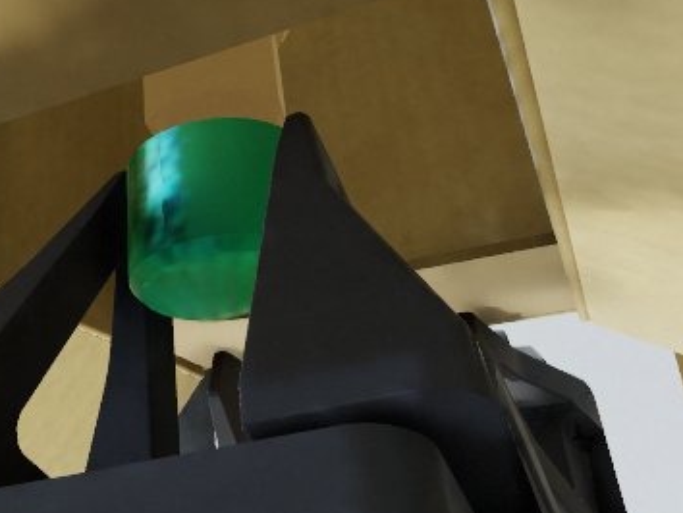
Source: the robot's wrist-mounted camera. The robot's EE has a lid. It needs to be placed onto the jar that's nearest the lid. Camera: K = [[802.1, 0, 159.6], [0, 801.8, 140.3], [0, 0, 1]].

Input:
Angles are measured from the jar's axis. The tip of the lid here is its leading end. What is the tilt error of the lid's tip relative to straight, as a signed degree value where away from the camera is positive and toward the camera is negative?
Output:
+5°

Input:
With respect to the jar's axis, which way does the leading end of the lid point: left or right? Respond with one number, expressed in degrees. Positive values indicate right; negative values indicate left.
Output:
-2

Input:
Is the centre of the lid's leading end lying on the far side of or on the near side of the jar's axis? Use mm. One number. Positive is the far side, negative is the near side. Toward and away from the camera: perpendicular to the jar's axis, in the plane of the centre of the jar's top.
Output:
-2.5

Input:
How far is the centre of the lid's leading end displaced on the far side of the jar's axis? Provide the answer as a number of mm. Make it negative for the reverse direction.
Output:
-2.5

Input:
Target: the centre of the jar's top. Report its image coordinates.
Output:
[216, 124]

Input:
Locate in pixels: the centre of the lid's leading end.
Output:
[216, 168]

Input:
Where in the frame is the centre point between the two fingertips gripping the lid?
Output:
[220, 168]

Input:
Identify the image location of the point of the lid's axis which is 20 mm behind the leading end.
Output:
[228, 272]

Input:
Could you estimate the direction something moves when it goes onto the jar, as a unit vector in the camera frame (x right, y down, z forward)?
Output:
[-0.03, -0.88, 0.48]

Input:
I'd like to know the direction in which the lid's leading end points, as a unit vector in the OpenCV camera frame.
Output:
[-0.06, -0.82, 0.56]
